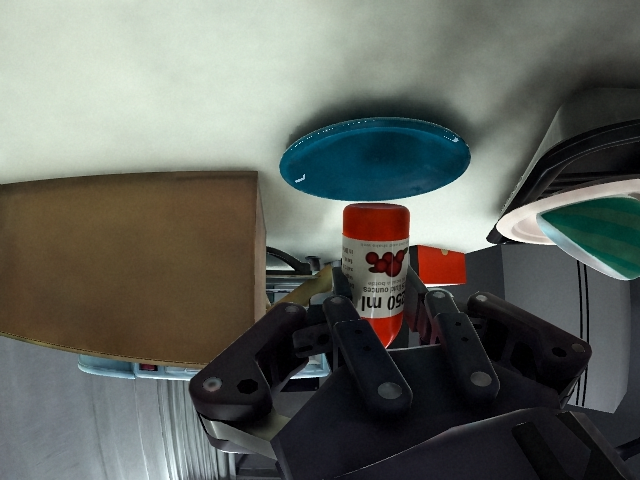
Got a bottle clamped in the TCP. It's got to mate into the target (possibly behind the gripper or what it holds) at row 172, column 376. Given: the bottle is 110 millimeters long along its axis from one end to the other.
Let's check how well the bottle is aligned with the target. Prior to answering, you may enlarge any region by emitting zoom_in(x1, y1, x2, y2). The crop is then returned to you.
zoom_in(180, 60, 510, 390)
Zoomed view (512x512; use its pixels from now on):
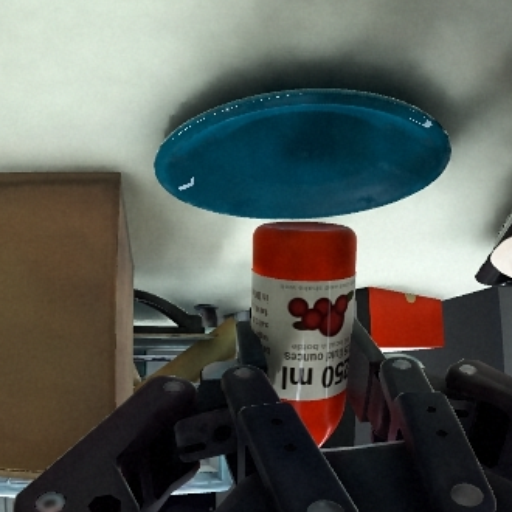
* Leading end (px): x=305, y=225
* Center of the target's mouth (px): x=304, y=175
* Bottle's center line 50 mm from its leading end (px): x=299, y=370
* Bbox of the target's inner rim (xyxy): [170, 106, 435, 216]
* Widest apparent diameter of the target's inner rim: 266 px
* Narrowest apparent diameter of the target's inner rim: 109 px
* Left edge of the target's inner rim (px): x=175, y=186
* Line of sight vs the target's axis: 67°
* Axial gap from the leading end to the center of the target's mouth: 17.5 mm
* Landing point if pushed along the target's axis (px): x=301, y=174
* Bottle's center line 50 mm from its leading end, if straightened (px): x=312, y=384
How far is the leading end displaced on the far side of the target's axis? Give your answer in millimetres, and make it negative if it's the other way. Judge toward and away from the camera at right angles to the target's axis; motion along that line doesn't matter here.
-0.4
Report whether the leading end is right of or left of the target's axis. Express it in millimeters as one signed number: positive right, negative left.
-0.9
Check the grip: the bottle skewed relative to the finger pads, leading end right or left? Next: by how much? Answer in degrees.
Right, 1°
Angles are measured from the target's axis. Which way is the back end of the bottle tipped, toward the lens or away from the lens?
Away from the lens
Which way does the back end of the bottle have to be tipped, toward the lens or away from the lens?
Toward the lens
